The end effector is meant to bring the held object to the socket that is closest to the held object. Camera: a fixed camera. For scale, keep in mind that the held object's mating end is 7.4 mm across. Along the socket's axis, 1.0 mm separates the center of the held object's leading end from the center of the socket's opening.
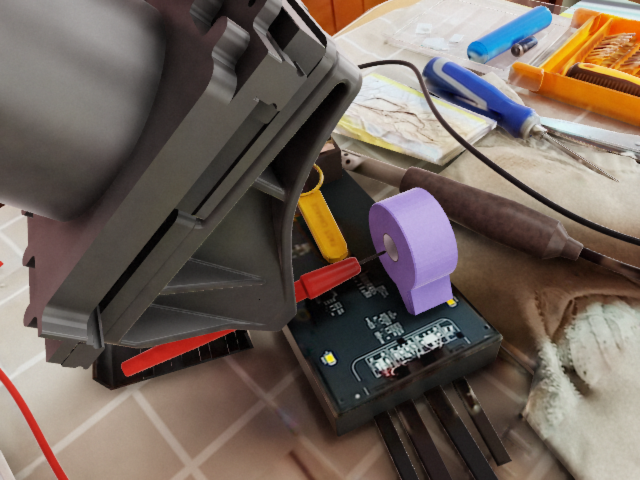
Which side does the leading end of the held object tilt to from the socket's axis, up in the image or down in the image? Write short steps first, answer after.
Leading end at (387, 250)
50 mm back along its center line: (273, 302)
If it were straight, that would be at (272, 297)
The difference has a component of 4.6 px down in the image
At about 2.6 px/mm, that's 4.6 / 2.6 = 1.8 mm
Its tail end leans asin(1.8 / 50) = 2° that way, so its leading end points up in the image
So: Up
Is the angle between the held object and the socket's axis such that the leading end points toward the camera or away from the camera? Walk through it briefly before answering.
If it were straight, the held object would be seen about 70° from end-on
It's seen about 79° from end-on
Its tail end leans 79 - 70 = 9° away from the camera, so its leading end points toward the camera
So: Toward
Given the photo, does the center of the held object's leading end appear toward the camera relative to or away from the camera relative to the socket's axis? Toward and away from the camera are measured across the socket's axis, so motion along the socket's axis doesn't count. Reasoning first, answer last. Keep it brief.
Leading end at (387, 250), socket at (390, 247)
Gap along the axis ≈ 1.0 mm
Pushed straight in, it lands at (389, 249)
Its miss has a component of 1.5 px away from the camera
Scale that way ≈ 0.86 px/mm
Offset = 1.5 / 0.86 = 1.7 mm
So: Away
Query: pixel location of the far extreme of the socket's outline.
(386, 249)
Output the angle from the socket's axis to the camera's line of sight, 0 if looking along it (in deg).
70
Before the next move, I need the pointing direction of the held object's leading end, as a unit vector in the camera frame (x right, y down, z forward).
[0.91, -0.41, 0.08]
